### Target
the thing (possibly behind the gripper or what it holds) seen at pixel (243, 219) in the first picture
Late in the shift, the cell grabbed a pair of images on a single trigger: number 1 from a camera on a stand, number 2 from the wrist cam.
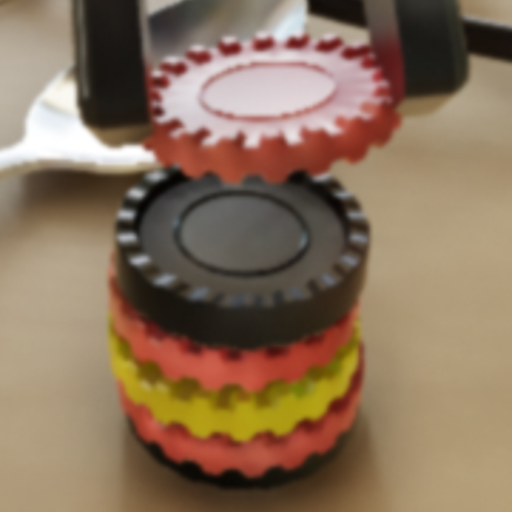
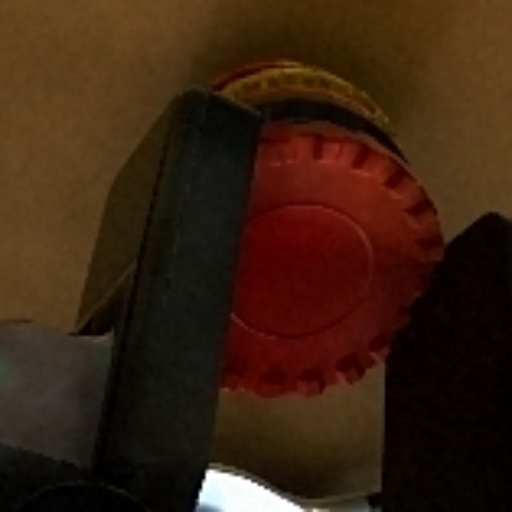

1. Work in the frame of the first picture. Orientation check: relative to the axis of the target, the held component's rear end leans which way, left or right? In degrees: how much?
left, 7.6 deg

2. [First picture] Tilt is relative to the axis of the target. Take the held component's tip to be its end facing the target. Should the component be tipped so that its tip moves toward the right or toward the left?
Its tip should move toward the left.

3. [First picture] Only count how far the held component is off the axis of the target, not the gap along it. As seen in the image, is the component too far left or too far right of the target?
Too far right

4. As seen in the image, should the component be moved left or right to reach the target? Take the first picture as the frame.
Left

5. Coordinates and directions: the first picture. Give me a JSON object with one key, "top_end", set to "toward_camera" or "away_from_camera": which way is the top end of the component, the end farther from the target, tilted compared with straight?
{"top_end": "away_from_camera"}
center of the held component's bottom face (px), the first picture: [270, 120]
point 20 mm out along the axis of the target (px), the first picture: [250, 76]
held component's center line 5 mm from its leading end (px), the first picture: [267, 81]
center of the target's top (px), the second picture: [295, 226]
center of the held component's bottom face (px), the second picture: [290, 255]
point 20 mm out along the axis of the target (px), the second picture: [319, 285]
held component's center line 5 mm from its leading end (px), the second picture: [298, 277]
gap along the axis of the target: 14.3 mm
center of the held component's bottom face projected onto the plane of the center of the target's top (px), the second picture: [276, 215]
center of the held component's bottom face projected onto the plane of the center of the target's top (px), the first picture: [264, 220]

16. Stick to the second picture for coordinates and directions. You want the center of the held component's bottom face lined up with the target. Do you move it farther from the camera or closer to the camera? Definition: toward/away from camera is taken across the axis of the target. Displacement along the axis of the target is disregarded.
farther

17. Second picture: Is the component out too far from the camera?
No
